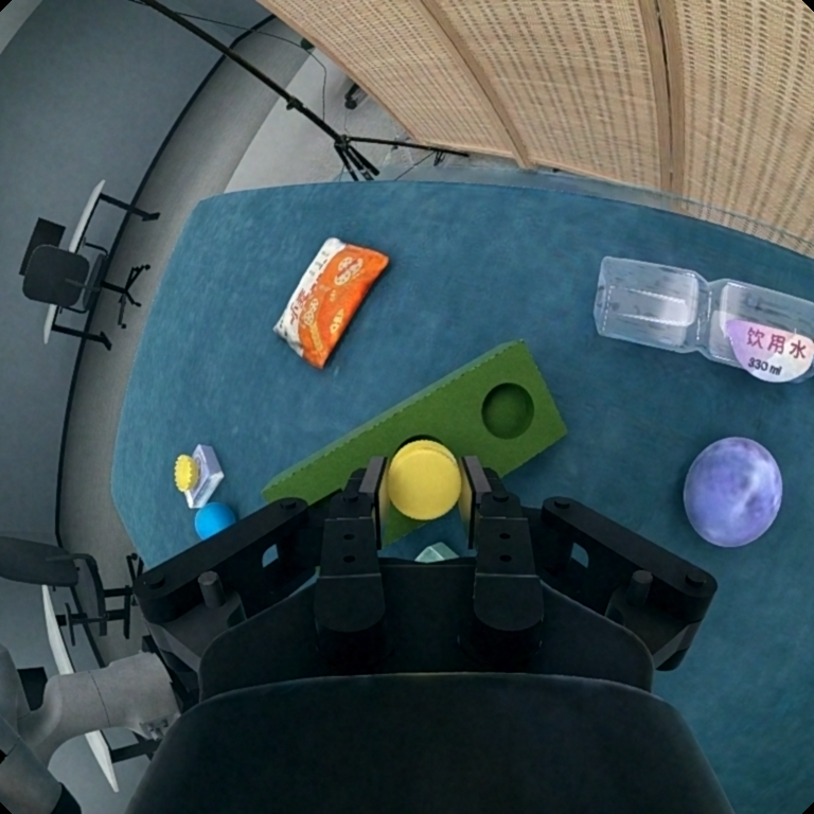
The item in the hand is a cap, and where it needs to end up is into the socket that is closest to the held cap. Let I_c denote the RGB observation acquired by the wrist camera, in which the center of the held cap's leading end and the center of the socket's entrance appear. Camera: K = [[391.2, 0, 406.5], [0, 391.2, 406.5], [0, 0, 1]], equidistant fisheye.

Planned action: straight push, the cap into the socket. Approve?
No. Tilt the cap's rear end 8° right, pivoting on its leading end. Shift the cap 4.3 mm right and 3.3 mm down in the image. Then push it straight in.

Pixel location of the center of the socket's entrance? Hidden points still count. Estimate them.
x=422, y=463

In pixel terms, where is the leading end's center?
x=424, y=473

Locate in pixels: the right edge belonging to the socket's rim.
x=451, y=462

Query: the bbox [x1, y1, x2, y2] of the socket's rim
[392, 434, 451, 491]

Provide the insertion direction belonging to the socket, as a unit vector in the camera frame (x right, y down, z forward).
[-0.11, -0.08, 0.99]

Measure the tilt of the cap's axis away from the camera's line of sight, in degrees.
14°

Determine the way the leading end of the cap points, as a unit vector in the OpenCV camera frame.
[0.04, -0.07, 1.00]

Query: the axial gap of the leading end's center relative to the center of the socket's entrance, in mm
34.1 mm

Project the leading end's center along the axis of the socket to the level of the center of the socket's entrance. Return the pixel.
x=414, y=457

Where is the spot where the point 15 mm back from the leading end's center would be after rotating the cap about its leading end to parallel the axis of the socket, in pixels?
x=429, y=482
